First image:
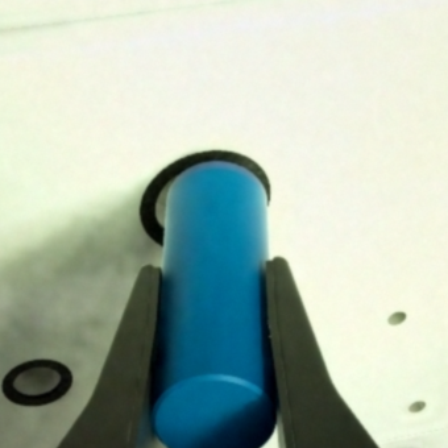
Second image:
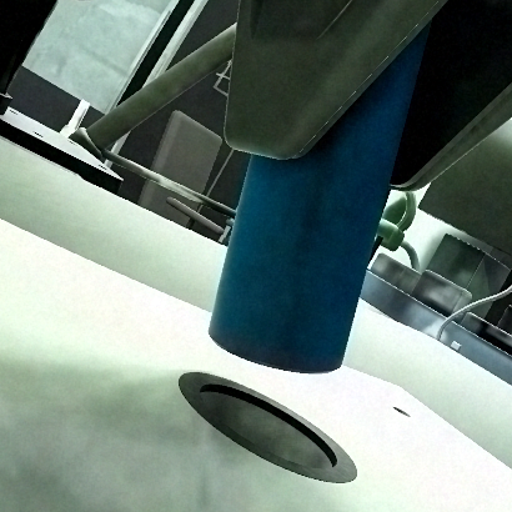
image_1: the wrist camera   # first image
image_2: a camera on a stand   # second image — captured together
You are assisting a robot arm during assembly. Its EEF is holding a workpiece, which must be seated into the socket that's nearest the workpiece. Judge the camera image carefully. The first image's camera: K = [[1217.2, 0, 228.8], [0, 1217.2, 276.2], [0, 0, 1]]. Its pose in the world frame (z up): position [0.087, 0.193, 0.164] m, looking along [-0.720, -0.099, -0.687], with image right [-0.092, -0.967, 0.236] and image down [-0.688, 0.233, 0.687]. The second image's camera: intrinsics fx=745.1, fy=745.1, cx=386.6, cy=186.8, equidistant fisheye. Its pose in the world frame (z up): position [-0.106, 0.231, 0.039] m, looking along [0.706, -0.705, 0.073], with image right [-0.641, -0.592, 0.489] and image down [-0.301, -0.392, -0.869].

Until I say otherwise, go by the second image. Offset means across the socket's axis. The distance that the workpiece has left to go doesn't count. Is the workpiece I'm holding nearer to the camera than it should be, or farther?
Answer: It's farther than it should be.
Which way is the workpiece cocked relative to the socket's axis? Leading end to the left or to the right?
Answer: right
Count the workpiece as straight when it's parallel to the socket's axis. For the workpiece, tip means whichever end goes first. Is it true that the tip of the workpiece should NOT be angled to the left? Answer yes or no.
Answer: no
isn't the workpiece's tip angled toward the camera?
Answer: no
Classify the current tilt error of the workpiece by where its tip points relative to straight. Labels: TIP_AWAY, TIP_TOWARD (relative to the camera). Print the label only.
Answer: TIP_AWAY
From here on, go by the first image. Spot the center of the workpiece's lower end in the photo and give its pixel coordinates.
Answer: (217,201)
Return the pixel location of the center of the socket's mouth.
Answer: (205,203)
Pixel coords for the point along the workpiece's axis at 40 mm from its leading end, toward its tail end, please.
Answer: (215,374)
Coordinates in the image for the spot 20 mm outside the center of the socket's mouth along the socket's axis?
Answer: (234,287)
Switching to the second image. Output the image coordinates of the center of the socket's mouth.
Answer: (269,425)
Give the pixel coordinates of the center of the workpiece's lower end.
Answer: (273,351)
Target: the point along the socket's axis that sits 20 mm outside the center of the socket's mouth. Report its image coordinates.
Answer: (357,269)
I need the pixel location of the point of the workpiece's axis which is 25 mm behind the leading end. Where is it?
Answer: (328,141)
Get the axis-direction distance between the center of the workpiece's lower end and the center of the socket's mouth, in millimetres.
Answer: 7 mm
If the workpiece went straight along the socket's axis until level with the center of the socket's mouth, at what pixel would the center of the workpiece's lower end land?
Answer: (247,399)
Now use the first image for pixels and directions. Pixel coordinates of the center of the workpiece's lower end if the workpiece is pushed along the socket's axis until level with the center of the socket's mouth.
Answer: (207,175)
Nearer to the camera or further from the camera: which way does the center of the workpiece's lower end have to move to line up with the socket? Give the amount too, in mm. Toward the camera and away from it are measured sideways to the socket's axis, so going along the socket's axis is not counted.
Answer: further, 6 mm
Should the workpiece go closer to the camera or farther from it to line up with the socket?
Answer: Farther
